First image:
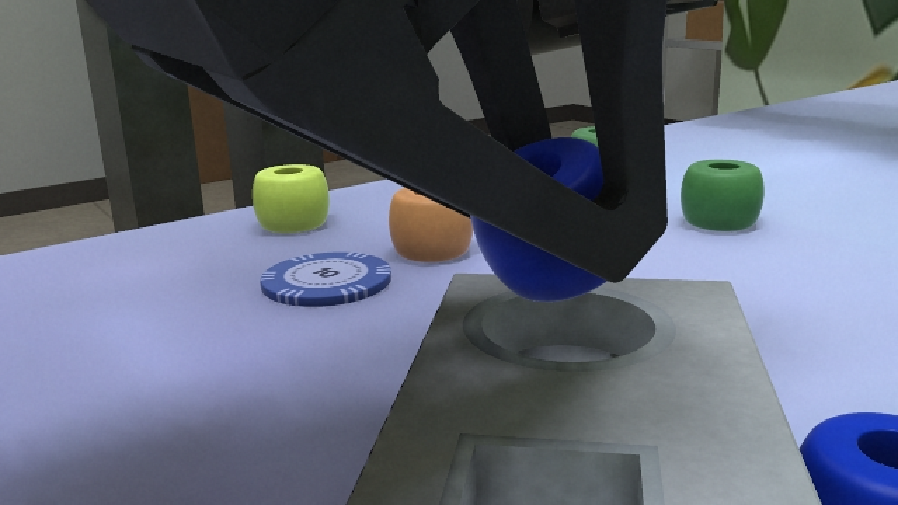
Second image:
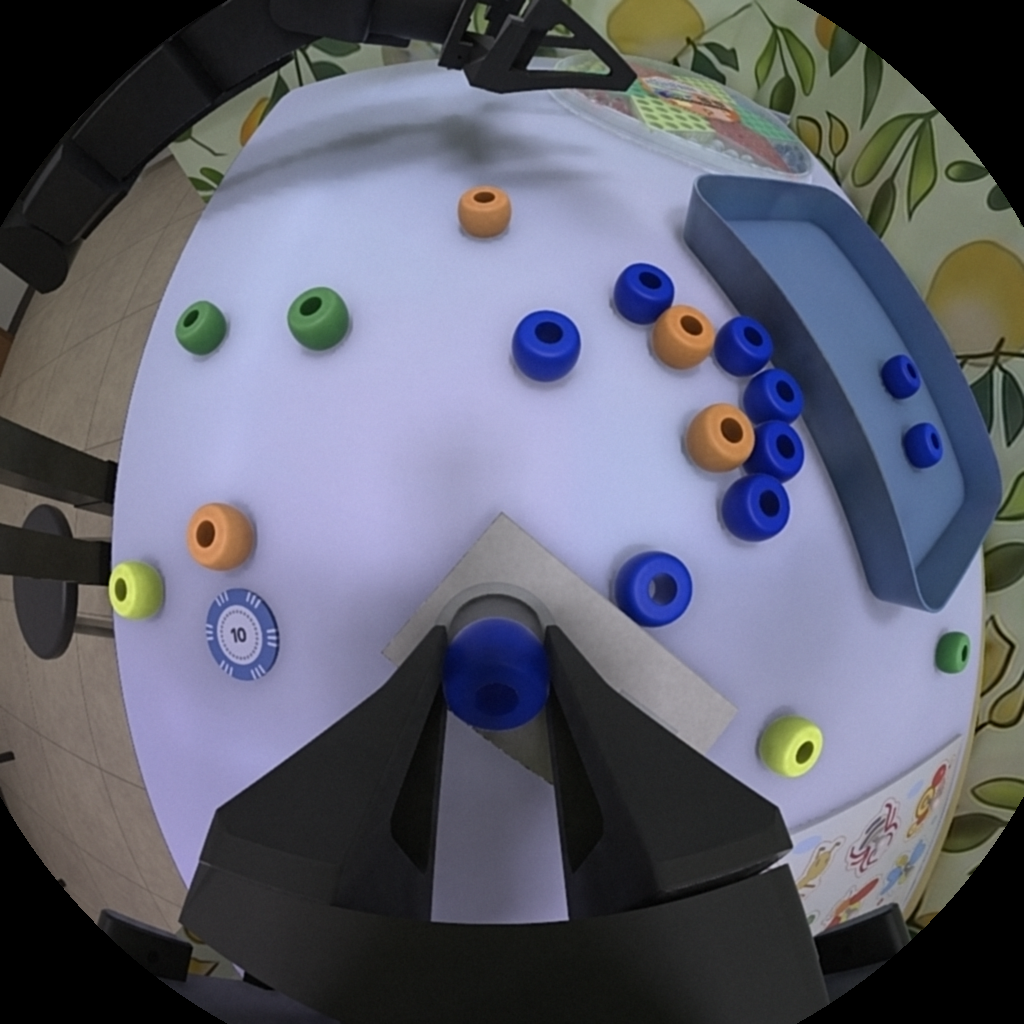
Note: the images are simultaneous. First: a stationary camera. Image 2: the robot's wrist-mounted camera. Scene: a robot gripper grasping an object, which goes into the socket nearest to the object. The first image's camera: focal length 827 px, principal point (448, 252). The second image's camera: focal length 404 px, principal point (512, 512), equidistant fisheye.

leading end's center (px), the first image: (570, 263)
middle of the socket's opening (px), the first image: (567, 323)
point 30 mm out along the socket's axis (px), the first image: (569, 172)
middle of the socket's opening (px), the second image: (495, 645)
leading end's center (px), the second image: (496, 651)
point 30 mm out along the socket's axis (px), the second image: (494, 664)
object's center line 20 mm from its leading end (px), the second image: (496, 697)
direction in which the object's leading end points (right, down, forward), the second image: [-0.04, -0.26, 0.97]
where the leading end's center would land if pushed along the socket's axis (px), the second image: (496, 645)
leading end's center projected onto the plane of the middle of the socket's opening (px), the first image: (569, 323)
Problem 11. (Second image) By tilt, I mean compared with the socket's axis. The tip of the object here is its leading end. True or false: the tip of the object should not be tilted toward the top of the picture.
True
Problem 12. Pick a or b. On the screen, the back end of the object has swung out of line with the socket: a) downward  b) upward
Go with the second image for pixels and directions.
a
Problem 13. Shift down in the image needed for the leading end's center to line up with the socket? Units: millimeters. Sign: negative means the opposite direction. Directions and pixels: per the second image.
+0.2
